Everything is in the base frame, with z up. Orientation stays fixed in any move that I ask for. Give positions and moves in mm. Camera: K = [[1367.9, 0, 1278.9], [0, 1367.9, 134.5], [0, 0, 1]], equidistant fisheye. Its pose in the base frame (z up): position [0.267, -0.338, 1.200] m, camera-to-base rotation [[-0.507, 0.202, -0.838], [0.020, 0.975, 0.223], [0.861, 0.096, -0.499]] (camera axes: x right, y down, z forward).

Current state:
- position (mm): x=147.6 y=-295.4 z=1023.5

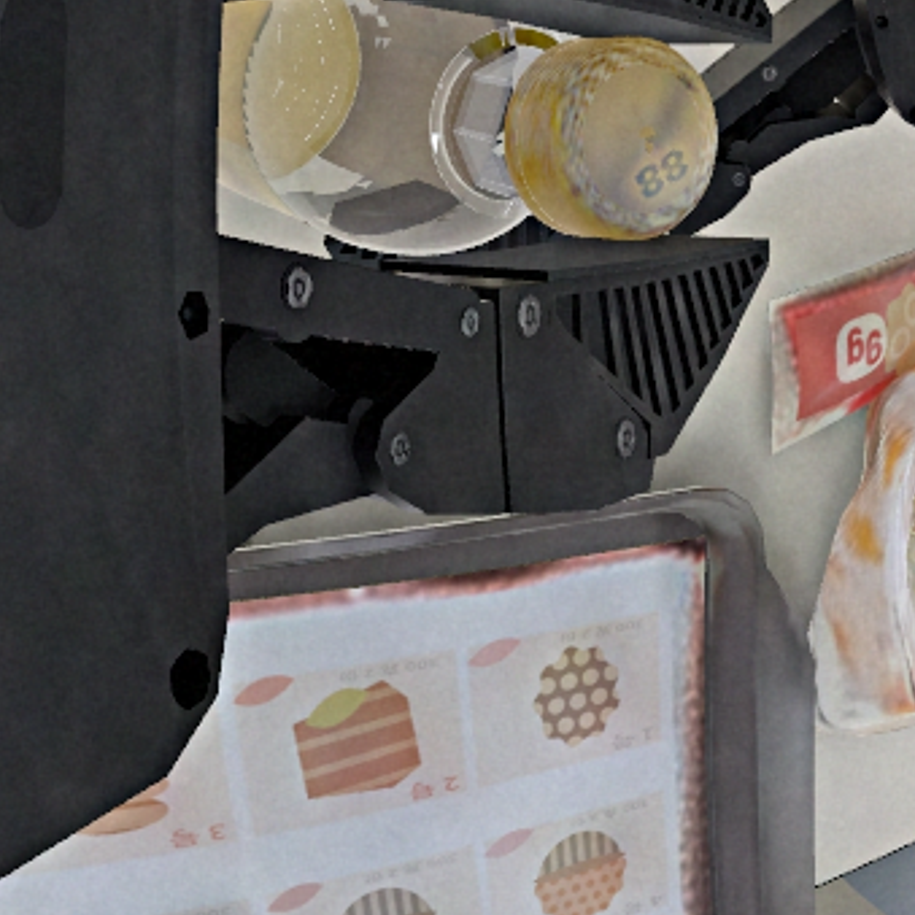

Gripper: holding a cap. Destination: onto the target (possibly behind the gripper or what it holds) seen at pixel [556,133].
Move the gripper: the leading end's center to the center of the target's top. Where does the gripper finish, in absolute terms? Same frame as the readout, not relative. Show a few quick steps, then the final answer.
Now at x=147.6 y=-295.4 z=1023.5
Move by x=2.3 y=-0.5 z=-5.4
x: 147.6 + 2.3 = 149.9
y: -295.4 - 0.5 = -295.9
z: 1023.5 - 5.4 = 1018.1
Answer: x=149.9 y=-295.9 z=1018.1
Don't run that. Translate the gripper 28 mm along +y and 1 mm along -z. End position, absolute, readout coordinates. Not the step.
x=147.6 y=-267.4 z=1022.5
